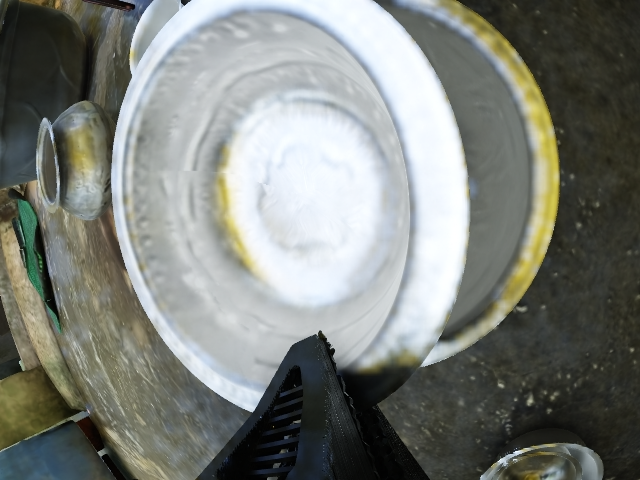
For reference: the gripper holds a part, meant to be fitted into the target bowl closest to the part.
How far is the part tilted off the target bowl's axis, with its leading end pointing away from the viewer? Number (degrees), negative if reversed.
-1

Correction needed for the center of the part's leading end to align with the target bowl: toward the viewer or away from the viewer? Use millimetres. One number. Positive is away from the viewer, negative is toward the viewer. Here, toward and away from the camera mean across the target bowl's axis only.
-12

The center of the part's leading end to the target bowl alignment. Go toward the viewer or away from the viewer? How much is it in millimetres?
12 mm toward
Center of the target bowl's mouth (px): (331, 176)
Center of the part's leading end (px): (304, 195)
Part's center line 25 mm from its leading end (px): (273, 199)
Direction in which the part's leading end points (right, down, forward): [0.51, -0.18, 0.84]
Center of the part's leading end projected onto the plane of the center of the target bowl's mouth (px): (312, 194)
